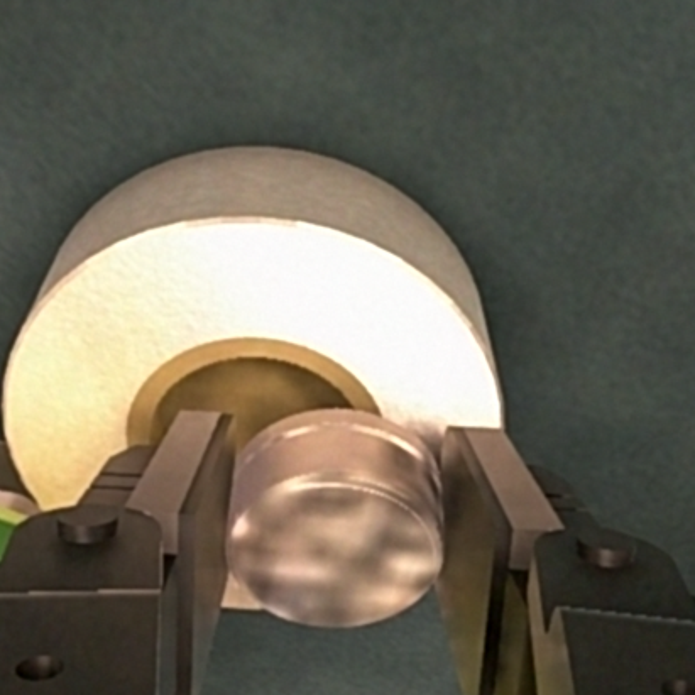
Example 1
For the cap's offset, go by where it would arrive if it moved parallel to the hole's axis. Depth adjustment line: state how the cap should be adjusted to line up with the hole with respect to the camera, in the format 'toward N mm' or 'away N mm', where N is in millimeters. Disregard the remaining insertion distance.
toward 3 mm
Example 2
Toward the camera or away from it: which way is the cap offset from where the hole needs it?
Away
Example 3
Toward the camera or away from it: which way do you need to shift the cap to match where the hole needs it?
Toward
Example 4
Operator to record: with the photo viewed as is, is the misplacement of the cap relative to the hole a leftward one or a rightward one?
Rightward
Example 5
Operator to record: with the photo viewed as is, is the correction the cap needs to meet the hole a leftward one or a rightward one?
Leftward
